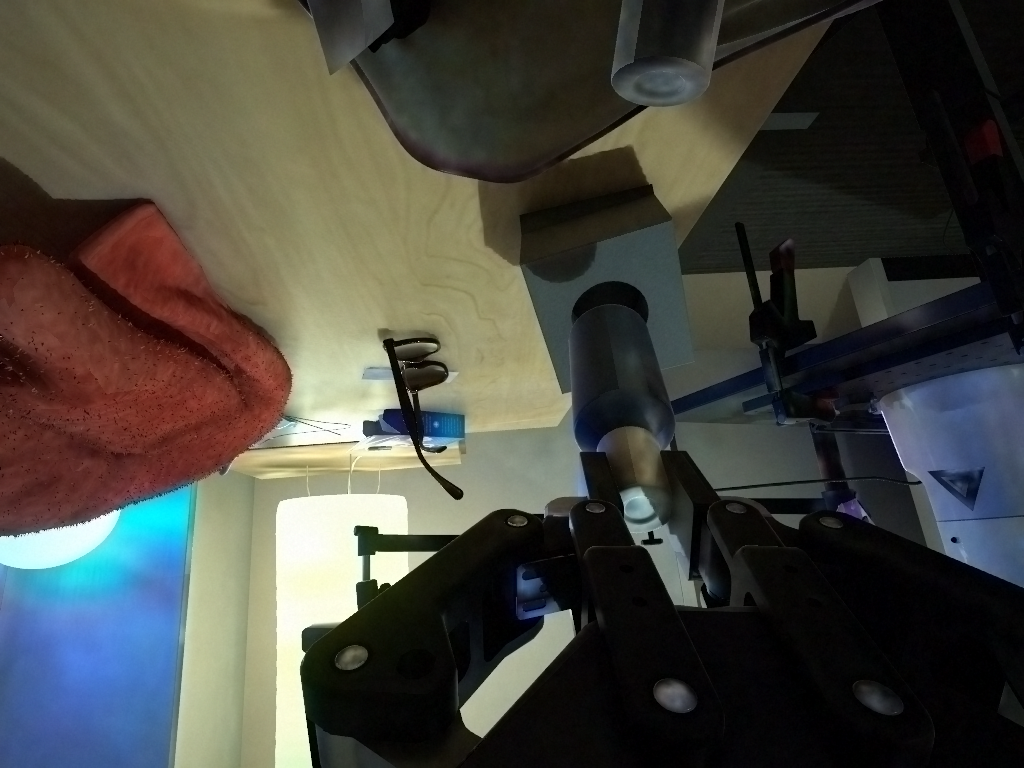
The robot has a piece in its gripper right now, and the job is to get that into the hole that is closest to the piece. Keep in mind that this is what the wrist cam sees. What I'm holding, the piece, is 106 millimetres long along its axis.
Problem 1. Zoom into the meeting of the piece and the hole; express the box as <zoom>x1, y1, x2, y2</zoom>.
<zoom>370, 80, 820, 530</zoom>
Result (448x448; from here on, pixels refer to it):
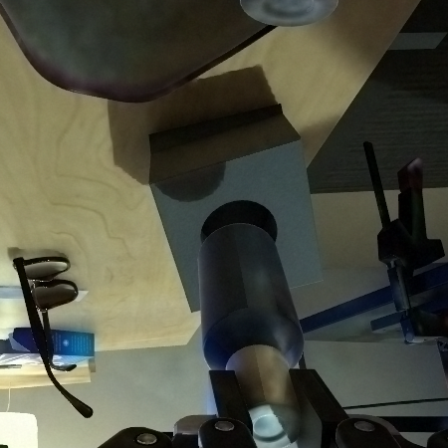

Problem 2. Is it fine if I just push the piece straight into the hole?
Not yet. Shift the piece 3.3 mm right and 5.8 mm away from the camera. Then slide it straight in.
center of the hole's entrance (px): [238, 235]
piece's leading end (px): [236, 256]
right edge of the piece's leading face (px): [274, 246]
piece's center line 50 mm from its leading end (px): [250, 319]
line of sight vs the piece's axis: 29°
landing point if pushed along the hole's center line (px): [229, 227]
